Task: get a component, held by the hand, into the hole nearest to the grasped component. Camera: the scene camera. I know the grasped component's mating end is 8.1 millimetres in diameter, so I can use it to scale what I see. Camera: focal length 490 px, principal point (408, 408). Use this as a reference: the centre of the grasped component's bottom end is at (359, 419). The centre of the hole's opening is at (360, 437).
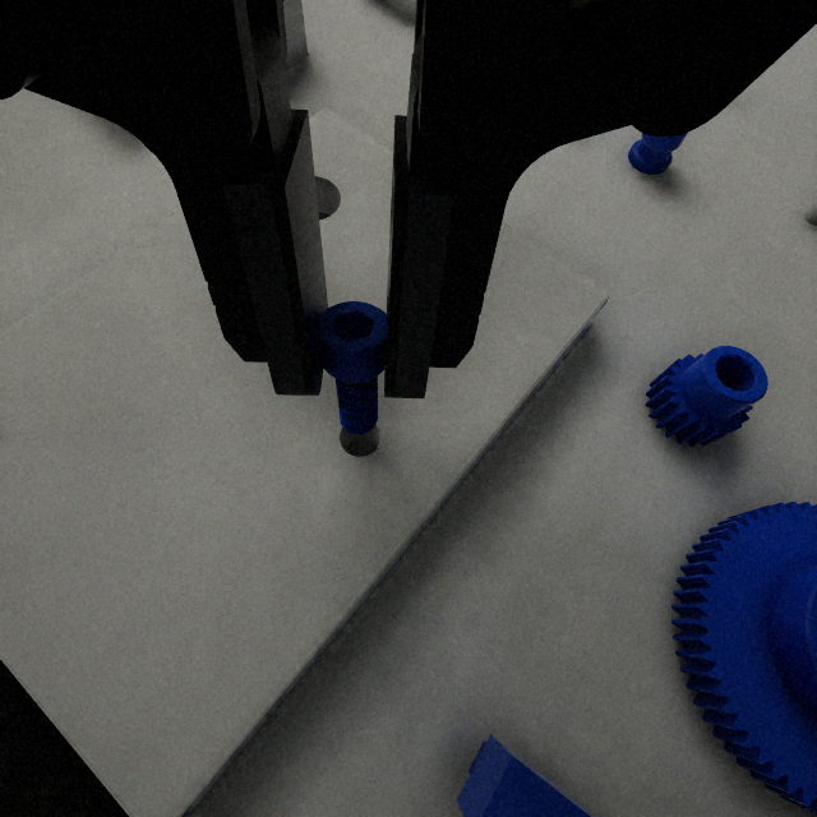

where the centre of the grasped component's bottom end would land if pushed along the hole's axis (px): (359, 428)
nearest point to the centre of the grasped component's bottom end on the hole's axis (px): (359, 427)
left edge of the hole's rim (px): (340, 439)
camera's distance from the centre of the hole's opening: 11.1 cm
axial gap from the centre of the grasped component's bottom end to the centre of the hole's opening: 6 mm
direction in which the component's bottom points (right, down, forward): [-0.05, 0.59, 0.81]
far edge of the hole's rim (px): (358, 418)
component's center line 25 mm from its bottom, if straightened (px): (354, 363)

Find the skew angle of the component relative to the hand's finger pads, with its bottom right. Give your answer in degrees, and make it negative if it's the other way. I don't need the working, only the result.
1

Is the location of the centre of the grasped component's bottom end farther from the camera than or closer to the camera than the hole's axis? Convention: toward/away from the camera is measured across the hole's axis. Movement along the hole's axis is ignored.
farther

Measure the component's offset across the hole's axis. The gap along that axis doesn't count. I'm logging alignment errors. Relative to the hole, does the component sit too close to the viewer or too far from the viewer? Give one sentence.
It sits too far from the viewer.

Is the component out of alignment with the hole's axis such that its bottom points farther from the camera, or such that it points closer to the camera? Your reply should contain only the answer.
closer
